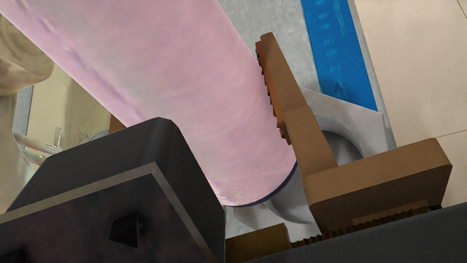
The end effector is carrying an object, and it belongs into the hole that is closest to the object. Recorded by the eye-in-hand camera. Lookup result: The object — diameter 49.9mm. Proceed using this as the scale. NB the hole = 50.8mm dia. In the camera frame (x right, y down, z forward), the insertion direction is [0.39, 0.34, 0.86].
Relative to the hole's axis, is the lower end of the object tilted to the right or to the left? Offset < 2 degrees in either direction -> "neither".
neither
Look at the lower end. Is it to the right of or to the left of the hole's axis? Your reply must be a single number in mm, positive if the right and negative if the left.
-20.3
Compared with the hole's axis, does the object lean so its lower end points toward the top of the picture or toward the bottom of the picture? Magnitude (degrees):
9.5 degrees down
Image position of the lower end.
(247, 154)
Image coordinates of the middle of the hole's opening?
(305, 166)
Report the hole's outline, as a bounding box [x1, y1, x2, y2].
[252, 115, 364, 224]
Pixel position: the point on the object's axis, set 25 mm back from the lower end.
(222, 126)
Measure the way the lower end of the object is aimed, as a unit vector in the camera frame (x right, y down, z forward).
[0.40, 0.48, 0.78]
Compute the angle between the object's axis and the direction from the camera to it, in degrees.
34.7
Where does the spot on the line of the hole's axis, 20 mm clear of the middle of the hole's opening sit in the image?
(294, 154)
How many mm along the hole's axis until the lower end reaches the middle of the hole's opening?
21.1 mm
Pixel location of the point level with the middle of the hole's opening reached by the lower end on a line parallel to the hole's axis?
(262, 167)
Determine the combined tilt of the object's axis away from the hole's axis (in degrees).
9.5
